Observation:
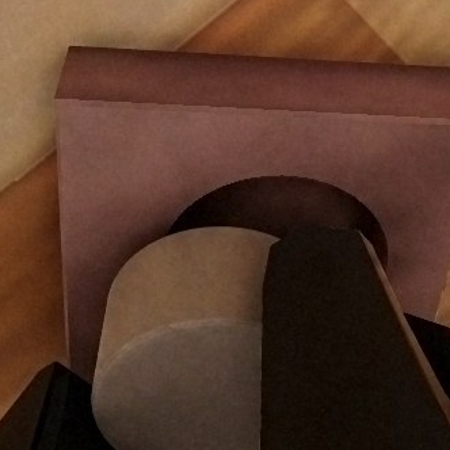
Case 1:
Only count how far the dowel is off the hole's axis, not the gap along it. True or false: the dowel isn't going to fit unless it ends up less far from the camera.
True
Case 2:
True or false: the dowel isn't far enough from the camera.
False
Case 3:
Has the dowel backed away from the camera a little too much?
Yes
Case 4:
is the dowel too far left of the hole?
yes
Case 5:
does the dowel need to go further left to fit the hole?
no
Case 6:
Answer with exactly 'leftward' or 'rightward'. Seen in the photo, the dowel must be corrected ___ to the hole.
rightward
